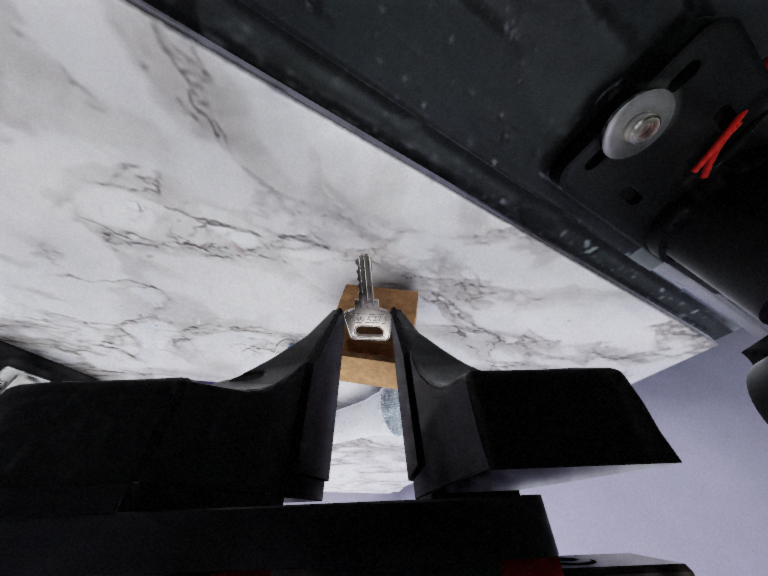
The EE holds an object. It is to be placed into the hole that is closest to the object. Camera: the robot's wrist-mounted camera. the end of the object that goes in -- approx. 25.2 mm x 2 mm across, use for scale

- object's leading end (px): (370, 339)
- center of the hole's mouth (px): (370, 348)
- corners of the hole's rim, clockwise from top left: (346, 338), (399, 345), (397, 358), (342, 350)
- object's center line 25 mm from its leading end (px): (366, 301)
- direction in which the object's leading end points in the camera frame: [0.04, 0.85, 0.53]
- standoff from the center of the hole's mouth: 8 mm
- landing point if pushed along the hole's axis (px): (370, 347)
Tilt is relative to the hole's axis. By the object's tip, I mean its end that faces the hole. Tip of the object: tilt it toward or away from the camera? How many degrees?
Away, 12°
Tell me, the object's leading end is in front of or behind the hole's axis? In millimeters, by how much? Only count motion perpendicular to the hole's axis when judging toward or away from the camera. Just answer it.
1 mm behind
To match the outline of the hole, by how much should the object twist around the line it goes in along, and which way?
Clockwise, 5°.
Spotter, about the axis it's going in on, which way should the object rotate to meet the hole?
Clockwise
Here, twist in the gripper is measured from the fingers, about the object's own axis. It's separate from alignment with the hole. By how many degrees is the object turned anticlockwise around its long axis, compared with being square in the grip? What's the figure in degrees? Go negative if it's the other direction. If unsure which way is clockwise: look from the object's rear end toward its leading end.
-7
